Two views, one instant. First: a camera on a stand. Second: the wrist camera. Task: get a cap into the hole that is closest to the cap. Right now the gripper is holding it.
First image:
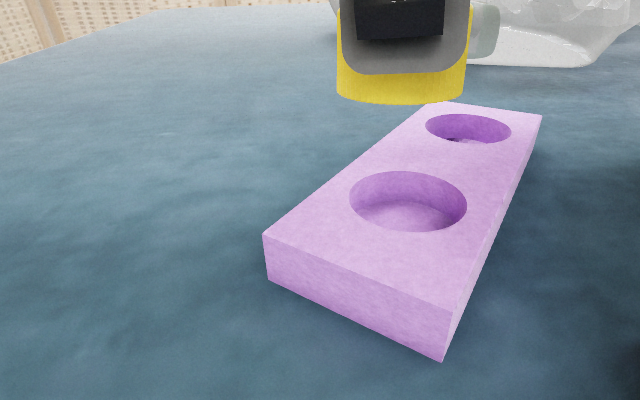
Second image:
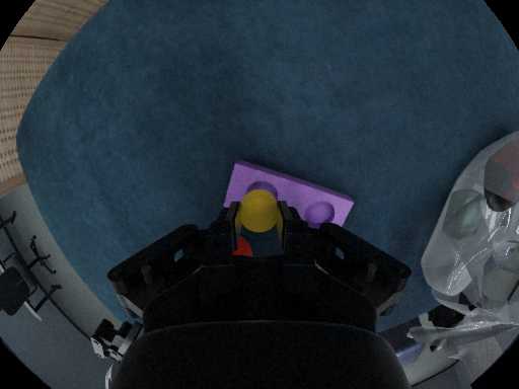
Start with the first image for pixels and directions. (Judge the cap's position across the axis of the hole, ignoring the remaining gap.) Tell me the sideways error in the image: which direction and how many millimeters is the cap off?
Left, 5 mm
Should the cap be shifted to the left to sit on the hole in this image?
No
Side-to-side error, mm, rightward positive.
-5 mm
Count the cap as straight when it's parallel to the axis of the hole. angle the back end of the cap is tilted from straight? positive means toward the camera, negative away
-4.0°
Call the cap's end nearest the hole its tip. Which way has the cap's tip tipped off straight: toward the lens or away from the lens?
Toward the lens, by 4.0°.
